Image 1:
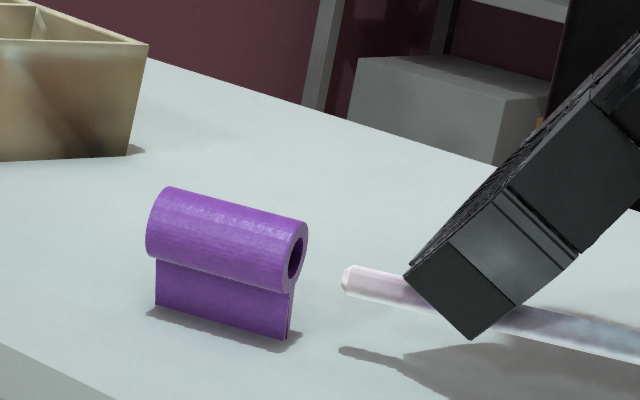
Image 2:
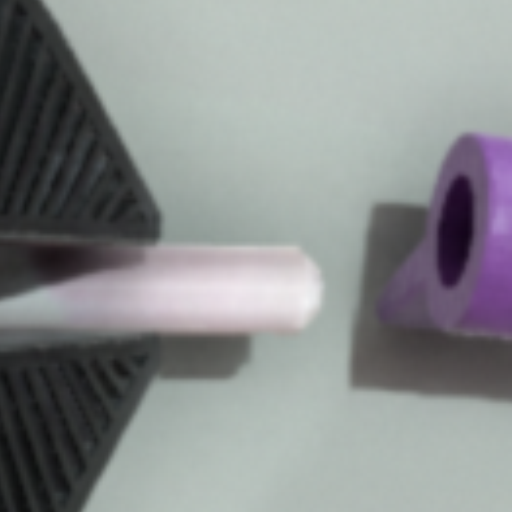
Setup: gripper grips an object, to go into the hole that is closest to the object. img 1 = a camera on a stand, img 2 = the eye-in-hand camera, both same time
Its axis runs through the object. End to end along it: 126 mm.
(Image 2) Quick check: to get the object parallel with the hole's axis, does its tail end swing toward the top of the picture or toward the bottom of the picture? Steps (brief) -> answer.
Leading end at (316, 291)
20 mm back along its center line: (119, 288)
If it were straight, that would be at (120, 269)
The difference has a component of 19.3 px toward the bottom of the picture
At about 10.0 px/mm, that's 19.3 / 10.0 = 1.9 mm
Its tail end leans asin(1.9 / 20) = 5° that way, so its leading end points toward the top of the picture
So: Up
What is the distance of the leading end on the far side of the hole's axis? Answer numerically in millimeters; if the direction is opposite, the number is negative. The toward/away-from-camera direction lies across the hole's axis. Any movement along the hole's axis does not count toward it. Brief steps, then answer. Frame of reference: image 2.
Image 2: leading end at (316, 291), hole at (455, 231)
Image 1: leading end at (343, 278), hole at (295, 258)
Let g be the gap along the axis, d the offset away from image 2's camera, and s the offset downward in image 2
s ≈ 7.9 mm
In image 2 it looks 13.5 mm out along the axis: 0.95 g + 0.3 d - 0.01 s = 13.5
In image 1 it looks 1.9 mm across the axis (down is positive): 0.97 d - 0.25 s = 1.9
Solving: g = 13.0 mm, d = 4.0 mm
So: 4.0
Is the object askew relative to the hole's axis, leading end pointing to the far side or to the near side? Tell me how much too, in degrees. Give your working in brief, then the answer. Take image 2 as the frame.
If it were straight, the object would be seen about 76° from end-on
It's seen about 76° from end-on
Its tail end leans 76 - 76 = 0°
So: 0°
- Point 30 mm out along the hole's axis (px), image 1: (396, 285)
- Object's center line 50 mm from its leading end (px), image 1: (515, 319)
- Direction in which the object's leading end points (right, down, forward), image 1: [-0.96, -0.22, 0.16]
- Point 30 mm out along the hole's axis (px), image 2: (166, 194)
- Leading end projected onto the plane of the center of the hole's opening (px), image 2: (434, 304)
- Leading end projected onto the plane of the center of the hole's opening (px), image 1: (301, 266)
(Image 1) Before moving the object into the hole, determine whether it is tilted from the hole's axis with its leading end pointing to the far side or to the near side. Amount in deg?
Near side, 5°
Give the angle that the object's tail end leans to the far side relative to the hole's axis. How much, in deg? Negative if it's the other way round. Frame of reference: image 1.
5
